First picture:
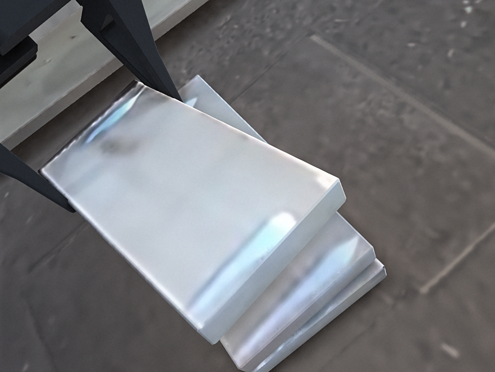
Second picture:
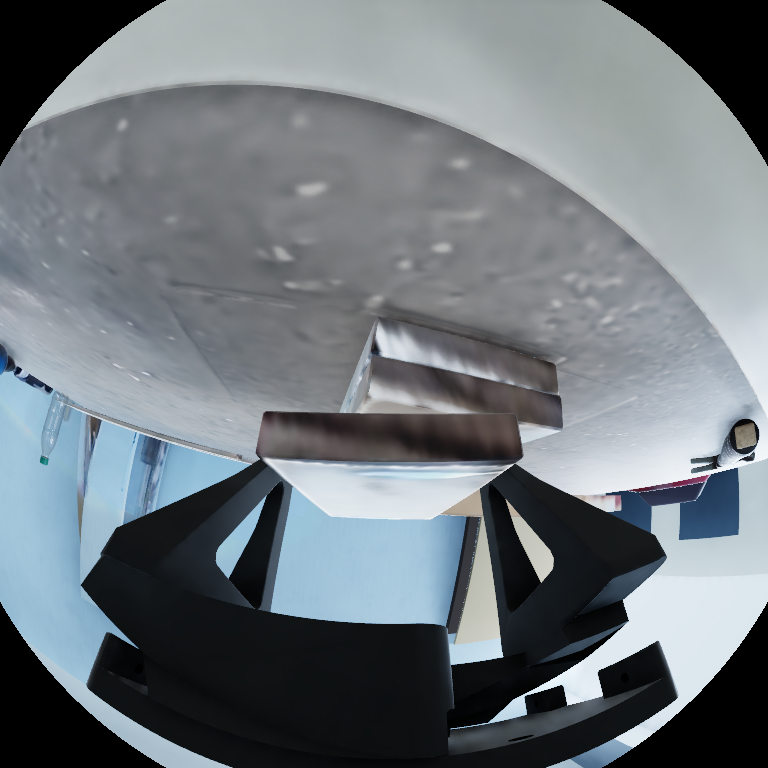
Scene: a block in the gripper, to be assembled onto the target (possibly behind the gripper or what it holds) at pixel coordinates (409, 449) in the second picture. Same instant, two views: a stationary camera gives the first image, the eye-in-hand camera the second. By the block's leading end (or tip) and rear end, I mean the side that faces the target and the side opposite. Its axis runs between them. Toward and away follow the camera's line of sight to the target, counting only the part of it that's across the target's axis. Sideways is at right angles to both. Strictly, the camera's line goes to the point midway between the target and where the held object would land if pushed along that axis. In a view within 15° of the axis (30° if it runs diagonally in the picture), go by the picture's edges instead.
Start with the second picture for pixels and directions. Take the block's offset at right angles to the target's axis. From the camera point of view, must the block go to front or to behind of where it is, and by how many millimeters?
To behind, 9 mm
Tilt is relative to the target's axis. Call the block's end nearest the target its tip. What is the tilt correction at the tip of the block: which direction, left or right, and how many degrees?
Right, 6°
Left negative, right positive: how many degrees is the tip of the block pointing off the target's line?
-6°
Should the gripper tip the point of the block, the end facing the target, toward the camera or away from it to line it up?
Toward the camera
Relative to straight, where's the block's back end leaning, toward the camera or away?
It's leaning toward the camera.
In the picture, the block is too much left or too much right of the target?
Too much left
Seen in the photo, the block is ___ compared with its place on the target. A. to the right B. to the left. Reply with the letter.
B
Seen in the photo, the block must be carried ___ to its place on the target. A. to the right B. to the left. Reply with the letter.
A
